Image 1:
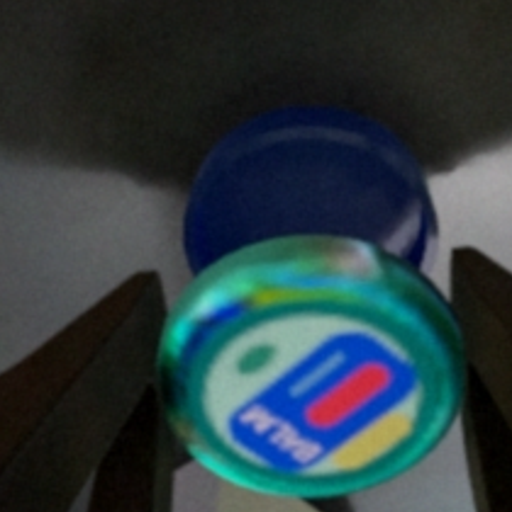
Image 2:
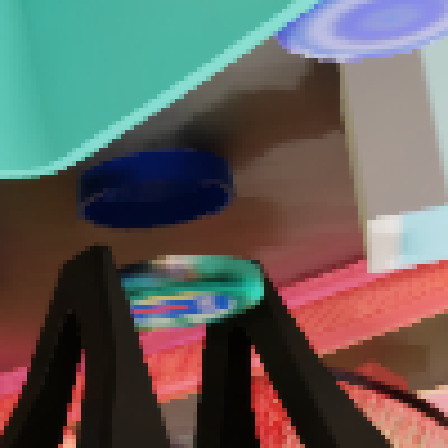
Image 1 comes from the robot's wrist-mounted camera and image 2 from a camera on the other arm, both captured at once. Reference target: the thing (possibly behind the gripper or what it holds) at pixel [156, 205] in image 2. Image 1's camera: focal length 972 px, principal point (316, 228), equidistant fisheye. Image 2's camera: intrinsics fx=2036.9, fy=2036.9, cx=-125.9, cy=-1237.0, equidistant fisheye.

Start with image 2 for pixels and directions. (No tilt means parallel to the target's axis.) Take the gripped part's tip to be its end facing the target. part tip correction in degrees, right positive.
-2
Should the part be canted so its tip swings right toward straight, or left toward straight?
Left
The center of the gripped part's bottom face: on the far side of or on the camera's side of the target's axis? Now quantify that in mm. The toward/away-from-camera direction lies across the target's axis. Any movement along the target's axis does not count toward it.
camera's side, 3.6 mm
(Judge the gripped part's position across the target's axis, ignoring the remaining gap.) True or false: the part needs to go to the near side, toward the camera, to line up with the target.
False
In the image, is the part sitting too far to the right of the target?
Yes
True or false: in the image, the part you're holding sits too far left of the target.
False
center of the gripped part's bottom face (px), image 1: (311, 362)
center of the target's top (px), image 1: (310, 242)
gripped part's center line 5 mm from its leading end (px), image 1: (312, 390)
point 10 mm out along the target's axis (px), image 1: (309, 285)
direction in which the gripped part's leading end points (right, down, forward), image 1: [-0.02, -0.53, 0.85]
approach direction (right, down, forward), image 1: [0.01, -0.54, 0.84]
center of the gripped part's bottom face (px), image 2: (174, 281)
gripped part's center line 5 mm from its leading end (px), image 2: (176, 302)
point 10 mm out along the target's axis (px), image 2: (160, 245)
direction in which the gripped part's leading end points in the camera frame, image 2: [0.01, -0.50, 0.87]
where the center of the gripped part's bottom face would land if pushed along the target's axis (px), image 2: (165, 199)
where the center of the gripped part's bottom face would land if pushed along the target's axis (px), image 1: (314, 267)
